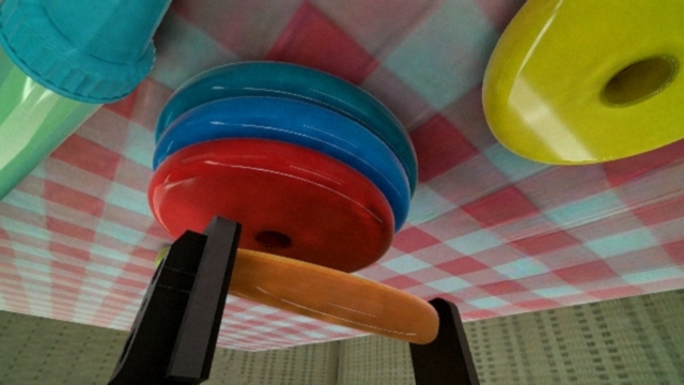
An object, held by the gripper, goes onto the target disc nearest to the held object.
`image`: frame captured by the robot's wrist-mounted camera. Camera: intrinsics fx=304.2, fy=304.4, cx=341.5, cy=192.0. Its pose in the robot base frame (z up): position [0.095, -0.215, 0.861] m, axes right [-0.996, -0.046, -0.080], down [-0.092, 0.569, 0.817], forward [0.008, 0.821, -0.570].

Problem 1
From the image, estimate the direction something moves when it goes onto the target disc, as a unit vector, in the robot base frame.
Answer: [0.00, 0.00, -1.00]
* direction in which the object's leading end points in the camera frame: [0.24, -0.90, 0.36]
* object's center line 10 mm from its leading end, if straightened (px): (318,306)
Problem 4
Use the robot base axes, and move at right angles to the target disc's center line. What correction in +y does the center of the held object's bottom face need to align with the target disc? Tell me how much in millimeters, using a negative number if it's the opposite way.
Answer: -1
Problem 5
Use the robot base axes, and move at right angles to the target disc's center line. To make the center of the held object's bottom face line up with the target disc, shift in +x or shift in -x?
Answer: +x
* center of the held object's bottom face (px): (321,279)
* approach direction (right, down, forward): [0.08, -0.82, 0.57]
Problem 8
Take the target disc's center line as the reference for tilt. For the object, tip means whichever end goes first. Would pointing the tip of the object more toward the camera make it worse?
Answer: Yes
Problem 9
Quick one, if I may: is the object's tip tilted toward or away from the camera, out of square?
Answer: Toward
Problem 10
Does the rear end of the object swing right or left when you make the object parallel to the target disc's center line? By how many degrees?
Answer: right, 7°
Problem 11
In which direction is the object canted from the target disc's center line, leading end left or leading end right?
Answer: right
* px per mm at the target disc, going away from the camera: 1.0
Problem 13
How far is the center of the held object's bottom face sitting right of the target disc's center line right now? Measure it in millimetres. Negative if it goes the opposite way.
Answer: 21
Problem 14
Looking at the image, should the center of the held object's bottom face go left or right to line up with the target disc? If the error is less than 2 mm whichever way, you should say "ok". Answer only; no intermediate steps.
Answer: left
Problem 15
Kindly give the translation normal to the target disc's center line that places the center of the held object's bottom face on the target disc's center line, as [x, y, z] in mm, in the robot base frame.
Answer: [21.3, -1.0, 0.0]
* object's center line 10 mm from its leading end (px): (314,306)
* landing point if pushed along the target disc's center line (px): (325,245)
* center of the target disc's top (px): (274,240)
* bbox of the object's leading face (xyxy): [210, 244, 435, 307]
